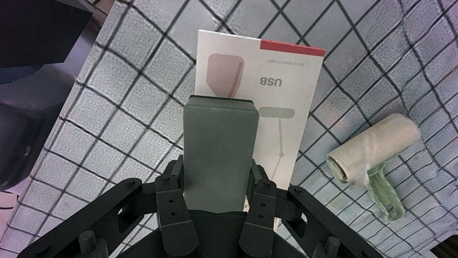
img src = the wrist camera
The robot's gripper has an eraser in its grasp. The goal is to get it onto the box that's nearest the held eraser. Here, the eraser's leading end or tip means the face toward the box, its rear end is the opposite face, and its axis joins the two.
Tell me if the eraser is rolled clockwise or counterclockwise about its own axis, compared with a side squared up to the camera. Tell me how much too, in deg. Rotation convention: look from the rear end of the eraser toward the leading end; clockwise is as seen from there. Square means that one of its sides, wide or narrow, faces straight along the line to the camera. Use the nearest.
Clockwise, 3°
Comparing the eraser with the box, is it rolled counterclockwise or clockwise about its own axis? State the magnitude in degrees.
0°
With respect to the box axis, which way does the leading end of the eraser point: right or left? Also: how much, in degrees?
Right, 5°
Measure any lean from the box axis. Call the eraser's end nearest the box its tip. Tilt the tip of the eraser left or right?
Left
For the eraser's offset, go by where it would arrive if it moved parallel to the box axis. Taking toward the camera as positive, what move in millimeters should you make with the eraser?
-14 mm
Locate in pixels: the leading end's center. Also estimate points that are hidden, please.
(216, 160)
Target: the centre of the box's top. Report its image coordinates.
(246, 161)
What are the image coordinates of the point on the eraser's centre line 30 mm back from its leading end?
(216, 181)
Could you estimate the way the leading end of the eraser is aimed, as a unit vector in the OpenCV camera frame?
[-0.05, -0.45, 0.89]
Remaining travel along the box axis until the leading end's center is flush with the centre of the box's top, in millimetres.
9 mm
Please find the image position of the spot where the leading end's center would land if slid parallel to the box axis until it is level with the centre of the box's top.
(216, 155)
